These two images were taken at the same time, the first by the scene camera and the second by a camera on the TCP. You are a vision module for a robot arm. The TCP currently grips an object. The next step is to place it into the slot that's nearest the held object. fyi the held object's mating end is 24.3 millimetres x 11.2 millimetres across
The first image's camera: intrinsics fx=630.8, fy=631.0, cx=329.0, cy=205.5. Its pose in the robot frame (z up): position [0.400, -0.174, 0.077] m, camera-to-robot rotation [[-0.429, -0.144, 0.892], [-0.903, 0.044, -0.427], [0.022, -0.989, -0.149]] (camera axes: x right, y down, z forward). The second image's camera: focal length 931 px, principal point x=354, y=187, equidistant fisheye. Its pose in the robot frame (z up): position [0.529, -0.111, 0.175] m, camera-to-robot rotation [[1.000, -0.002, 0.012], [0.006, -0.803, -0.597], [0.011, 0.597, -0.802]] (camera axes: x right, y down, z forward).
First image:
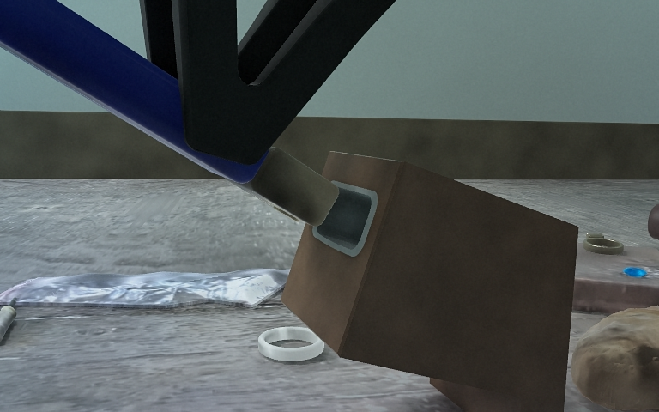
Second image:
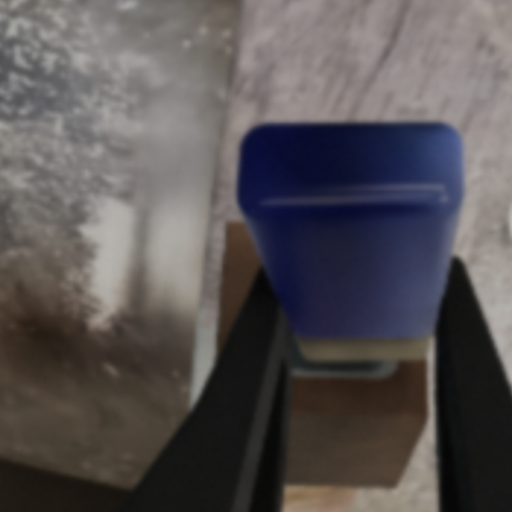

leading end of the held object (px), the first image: x=310, y=203
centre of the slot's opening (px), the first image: x=341, y=216
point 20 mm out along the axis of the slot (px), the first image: x=259, y=190
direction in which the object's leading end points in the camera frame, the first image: [0.75, 0.47, 0.47]
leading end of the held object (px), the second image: x=366, y=333
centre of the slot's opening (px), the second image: x=318, y=341
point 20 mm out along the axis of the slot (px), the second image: x=324, y=290
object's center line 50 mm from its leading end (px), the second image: x=363, y=247
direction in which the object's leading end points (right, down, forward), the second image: [0.02, 0.38, 0.93]
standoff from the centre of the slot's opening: 5 mm
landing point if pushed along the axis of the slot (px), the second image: x=363, y=344
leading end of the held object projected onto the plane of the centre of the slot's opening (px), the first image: x=328, y=209

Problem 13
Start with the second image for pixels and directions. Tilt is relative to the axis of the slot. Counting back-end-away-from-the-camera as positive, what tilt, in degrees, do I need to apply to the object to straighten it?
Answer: 13 degrees

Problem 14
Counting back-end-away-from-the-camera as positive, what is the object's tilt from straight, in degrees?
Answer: -13 degrees

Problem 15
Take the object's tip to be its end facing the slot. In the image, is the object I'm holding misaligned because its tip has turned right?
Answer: Yes

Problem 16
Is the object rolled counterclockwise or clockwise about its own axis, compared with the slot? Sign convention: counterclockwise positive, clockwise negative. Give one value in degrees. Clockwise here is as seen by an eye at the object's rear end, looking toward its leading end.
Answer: 1
